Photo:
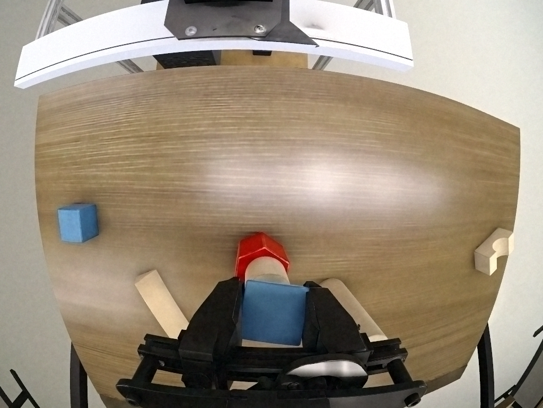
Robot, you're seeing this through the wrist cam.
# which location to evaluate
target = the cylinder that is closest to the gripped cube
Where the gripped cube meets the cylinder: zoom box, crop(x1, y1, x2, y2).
crop(210, 270, 330, 390)
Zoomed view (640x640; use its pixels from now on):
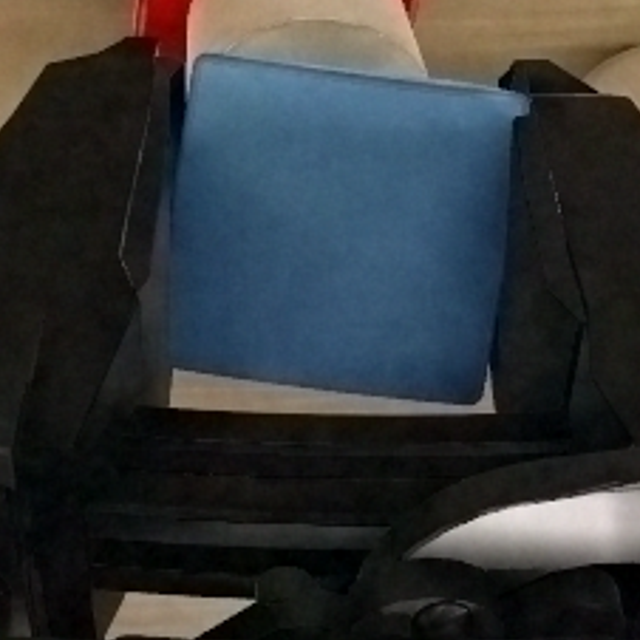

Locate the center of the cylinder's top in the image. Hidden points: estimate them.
(312, 132)

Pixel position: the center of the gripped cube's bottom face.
(326, 195)

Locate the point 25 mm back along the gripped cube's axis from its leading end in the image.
(334, 229)

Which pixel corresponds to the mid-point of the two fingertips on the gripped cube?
(335, 153)

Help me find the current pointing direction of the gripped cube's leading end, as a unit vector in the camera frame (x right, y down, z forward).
[-0.03, 0.29, 0.96]

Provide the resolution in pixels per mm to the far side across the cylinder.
7.4

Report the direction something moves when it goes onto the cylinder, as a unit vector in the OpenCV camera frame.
[-0.08, -0.15, 0.99]

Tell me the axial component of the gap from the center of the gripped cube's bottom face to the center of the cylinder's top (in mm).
14.3 mm

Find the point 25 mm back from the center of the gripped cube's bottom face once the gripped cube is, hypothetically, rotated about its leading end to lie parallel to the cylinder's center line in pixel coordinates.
(349, 341)

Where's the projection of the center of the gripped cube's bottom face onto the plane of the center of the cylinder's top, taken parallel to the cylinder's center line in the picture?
(316, 129)

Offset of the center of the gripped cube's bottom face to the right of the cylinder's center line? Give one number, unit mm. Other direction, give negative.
+0.6

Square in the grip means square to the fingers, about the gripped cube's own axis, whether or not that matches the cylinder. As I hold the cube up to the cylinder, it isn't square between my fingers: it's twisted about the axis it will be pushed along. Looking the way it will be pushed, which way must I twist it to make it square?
Counterclockwise

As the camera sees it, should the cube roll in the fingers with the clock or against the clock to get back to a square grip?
against the clock

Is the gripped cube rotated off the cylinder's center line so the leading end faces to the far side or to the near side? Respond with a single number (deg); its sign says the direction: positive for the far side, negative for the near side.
+26
